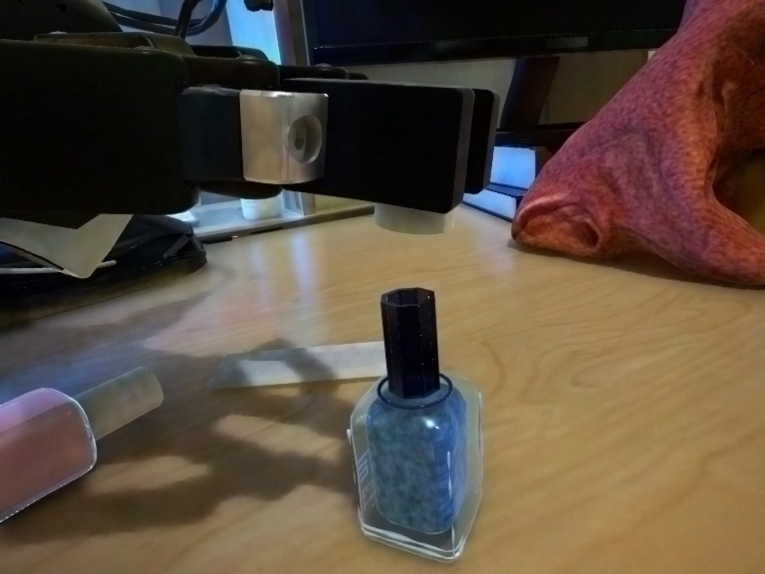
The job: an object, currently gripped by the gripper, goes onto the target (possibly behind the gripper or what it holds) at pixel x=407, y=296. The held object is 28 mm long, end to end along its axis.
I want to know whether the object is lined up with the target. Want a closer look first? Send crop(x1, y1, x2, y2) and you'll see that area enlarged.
crop(330, 210, 490, 370)
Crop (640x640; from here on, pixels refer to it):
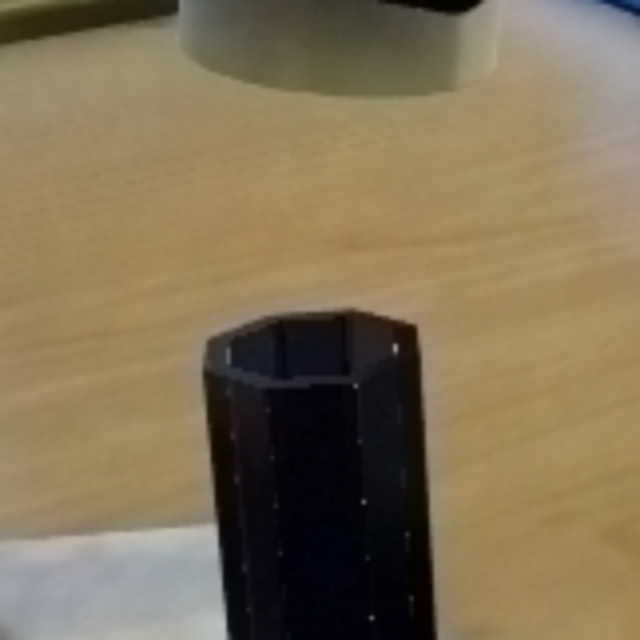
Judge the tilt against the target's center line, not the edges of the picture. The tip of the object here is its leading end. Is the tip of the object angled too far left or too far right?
Too far left
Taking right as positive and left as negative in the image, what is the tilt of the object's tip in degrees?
-9°
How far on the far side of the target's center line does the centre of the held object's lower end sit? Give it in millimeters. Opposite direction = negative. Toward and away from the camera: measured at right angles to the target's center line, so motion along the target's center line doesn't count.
-0.9
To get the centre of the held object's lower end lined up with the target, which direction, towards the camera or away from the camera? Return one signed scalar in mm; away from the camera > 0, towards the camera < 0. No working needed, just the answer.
+0.9
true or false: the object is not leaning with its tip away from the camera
false
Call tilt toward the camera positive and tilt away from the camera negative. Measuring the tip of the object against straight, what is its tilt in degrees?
-4°
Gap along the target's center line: 17.4 mm
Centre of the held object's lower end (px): x=335, y=53
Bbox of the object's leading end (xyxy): [176, 12, 494, 101]
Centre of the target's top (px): x=312, y=346
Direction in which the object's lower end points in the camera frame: [-0.06, 0.92, 0.39]
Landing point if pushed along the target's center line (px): x=355, y=348
